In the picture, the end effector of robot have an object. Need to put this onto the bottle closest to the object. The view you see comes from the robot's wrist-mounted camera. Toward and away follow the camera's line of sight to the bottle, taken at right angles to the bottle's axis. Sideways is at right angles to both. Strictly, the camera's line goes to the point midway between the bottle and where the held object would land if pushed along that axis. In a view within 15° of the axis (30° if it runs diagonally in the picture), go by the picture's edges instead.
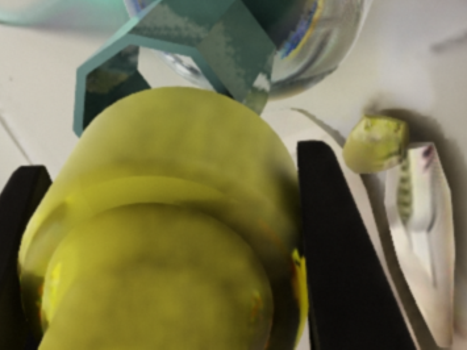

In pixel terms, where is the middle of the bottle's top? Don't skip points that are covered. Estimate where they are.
(153, 118)

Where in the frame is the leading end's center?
(183, 198)

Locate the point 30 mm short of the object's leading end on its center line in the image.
(148, 332)

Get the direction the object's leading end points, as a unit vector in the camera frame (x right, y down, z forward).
[0.16, -0.23, 0.96]

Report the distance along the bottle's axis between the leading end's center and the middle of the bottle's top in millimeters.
9.1 mm

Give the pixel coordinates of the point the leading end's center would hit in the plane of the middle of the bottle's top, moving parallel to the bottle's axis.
(203, 164)

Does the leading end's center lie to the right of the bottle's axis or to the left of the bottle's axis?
right

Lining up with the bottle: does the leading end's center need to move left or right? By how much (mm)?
left, 8.7 mm

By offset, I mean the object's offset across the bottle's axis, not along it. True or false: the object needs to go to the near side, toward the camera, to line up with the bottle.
True

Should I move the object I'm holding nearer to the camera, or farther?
I should move it nearer.

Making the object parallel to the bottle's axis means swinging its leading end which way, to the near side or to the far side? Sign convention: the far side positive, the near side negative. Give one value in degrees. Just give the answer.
-11

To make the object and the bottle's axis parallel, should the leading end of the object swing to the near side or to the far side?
near side
